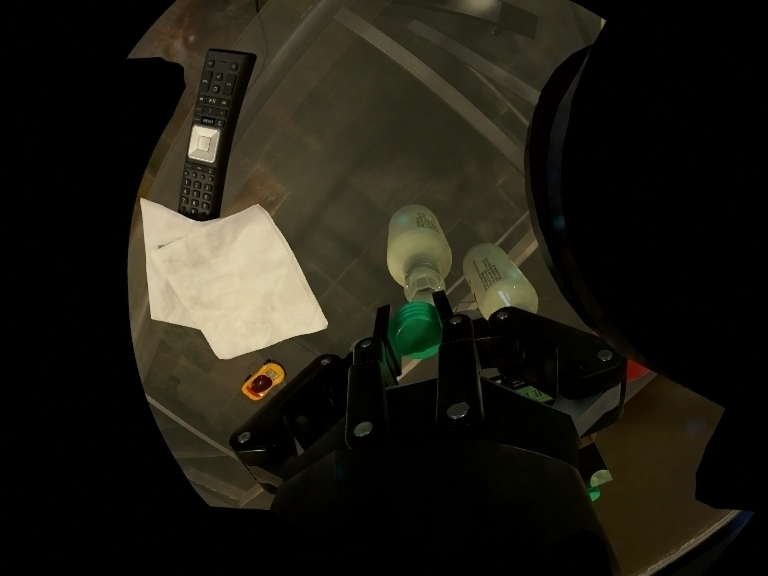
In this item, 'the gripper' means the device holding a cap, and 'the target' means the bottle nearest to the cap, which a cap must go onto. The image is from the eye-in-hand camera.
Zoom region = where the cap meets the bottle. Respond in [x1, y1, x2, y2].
[350, 250, 450, 350]
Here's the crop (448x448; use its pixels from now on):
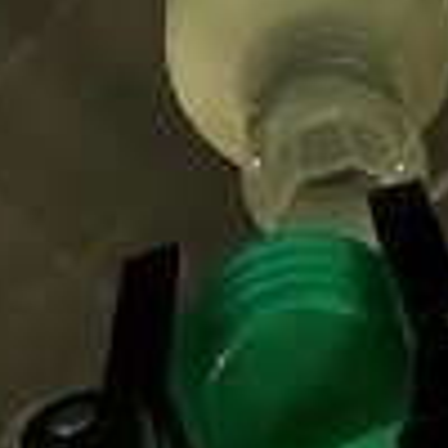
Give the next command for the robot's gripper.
Move the cap 6.5 mm right and 3.8 mm to the near side. Then push it straight on.
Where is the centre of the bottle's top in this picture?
[344, 229]
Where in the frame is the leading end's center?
[303, 320]
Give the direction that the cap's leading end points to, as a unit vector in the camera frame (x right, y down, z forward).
[0.03, -0.43, 0.90]
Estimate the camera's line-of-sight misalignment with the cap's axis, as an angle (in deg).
31°
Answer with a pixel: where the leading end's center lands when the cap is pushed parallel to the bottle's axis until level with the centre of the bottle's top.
[297, 263]
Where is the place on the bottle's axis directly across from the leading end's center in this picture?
[353, 285]
